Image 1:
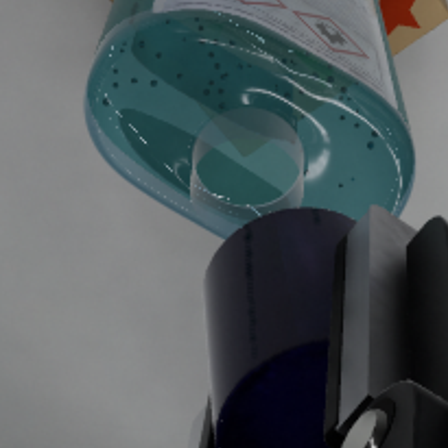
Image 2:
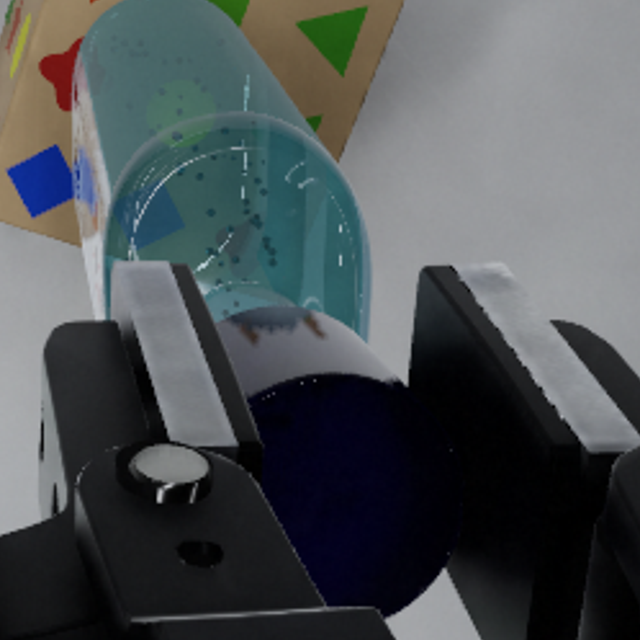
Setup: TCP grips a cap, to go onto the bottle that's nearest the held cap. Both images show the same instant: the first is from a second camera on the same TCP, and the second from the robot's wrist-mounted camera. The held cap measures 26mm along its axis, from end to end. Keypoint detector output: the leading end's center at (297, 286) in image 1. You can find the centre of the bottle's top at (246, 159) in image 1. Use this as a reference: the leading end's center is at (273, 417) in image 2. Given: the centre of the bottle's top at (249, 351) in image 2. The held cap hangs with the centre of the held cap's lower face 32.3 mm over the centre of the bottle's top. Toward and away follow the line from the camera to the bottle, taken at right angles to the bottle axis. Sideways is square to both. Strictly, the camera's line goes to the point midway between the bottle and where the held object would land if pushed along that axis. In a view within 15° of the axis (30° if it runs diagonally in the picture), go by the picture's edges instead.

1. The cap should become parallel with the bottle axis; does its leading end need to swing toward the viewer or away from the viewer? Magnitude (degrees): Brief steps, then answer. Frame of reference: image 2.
If it were straight, the cap would be seen about 26° from end-on
It's seen about 19° from end-on
Its rear end leans 26 - 19 = 7° toward the viewer, so its leading end points away from the viewer
Answer: Toward, 7 deg

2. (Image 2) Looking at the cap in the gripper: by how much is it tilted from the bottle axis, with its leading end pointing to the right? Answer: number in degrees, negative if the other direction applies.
-3

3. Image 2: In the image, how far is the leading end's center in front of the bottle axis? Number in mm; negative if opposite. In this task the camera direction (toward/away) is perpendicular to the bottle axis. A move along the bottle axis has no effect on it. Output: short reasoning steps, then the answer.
Image 2: leading end at (273, 417), bottle at (249, 351)
Image 1: leading end at (297, 286), bottle at (246, 159)
Let g be the gap along the axis, d the offset away from image 2's camera, and s the offset to the right in image 2
s ≈ 0.0 mm
In image 2 it looks 6.8 mm out along the axis: 0.4 g + 0.92 d = 6.8
In image 1 it looks 14.8 mm out along the axis: 0.42 g - 0.18 d + 0.89 s = 14.8
Solving: g = 32.4 mm, d = -6.7 mm
Answer: 6.7
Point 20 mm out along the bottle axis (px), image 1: (244, 226)
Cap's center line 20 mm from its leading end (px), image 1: (319, 395)
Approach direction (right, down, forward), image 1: [-0.07, -0.35, 0.94]
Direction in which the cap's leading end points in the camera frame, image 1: [-0.16, -0.42, 0.89]
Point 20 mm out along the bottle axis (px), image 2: (275, 423)
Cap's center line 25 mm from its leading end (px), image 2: (324, 503)
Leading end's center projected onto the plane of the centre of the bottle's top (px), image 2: (230, 300)
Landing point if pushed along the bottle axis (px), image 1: (292, 169)
